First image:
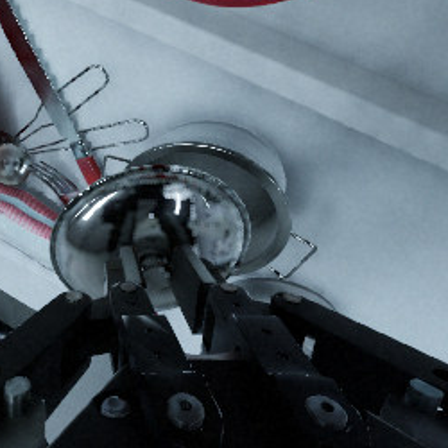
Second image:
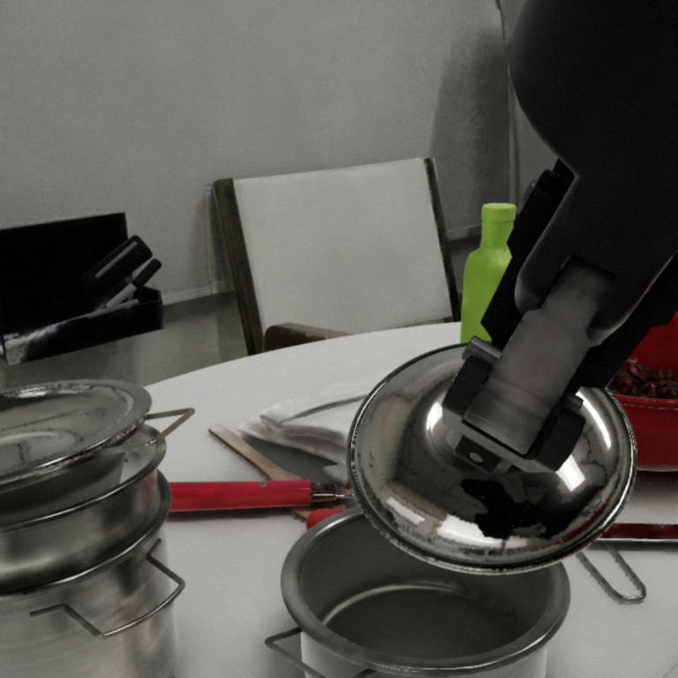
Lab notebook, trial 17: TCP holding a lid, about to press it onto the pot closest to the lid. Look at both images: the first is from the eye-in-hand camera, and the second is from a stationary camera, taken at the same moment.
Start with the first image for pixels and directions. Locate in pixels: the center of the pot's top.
(194, 219)
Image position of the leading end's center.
(147, 249)
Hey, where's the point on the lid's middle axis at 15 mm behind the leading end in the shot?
(152, 271)
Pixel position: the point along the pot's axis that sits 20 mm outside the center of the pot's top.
(184, 243)
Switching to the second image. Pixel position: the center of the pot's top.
(423, 569)
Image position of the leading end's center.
(486, 446)
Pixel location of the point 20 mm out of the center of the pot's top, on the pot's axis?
(423, 519)
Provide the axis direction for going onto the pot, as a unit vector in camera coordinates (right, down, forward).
[0.02, 0.95, 0.32]
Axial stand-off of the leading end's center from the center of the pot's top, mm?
45.8 mm
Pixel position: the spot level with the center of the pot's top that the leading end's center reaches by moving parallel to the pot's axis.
(481, 563)
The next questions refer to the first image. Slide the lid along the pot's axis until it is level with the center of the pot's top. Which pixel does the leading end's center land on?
(175, 192)
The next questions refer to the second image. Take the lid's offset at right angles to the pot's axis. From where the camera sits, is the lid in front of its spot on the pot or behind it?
behind
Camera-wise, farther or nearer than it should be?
Farther
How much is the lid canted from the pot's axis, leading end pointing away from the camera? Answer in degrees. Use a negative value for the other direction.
26.8
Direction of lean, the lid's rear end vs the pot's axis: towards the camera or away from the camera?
Towards
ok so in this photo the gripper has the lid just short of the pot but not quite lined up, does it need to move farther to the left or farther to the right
farther to the left
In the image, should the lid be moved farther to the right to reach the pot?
No
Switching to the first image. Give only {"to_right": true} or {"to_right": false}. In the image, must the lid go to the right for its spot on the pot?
{"to_right": true}
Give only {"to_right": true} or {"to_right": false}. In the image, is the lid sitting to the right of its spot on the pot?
{"to_right": false}
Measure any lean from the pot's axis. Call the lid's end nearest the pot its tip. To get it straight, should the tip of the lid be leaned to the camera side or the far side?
Lean it 11.2° to the camera side.
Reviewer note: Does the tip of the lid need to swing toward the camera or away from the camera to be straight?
The tip needs to swing 11.2° toward the camera.
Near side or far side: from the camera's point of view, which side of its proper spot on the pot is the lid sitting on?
Near side
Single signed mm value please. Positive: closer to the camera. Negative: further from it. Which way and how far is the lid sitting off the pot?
14.2
